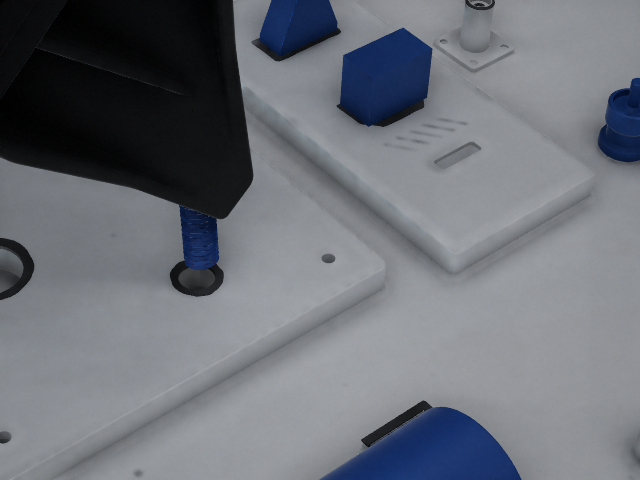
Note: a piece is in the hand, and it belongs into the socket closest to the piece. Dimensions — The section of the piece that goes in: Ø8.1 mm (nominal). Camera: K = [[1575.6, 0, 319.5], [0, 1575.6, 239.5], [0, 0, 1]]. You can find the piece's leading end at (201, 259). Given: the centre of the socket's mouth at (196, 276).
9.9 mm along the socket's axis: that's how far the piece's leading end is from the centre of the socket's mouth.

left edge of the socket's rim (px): (177, 276)
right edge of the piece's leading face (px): (219, 258)
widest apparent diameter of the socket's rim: 38 px
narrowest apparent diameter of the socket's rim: 26 px
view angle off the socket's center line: 45 degrees
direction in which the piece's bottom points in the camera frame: [0.01, 0.81, 0.59]
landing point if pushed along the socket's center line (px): (201, 289)

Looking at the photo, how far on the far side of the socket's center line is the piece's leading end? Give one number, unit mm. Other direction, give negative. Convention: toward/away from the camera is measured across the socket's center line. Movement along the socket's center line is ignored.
-4.4

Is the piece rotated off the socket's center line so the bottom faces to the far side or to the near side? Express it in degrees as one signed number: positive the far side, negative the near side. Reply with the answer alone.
-7

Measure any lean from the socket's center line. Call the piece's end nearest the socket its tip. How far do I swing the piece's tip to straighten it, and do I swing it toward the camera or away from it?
7°, away from the camera

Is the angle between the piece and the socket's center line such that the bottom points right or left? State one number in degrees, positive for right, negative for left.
3

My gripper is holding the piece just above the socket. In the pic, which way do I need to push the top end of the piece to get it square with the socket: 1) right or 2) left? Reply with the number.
1
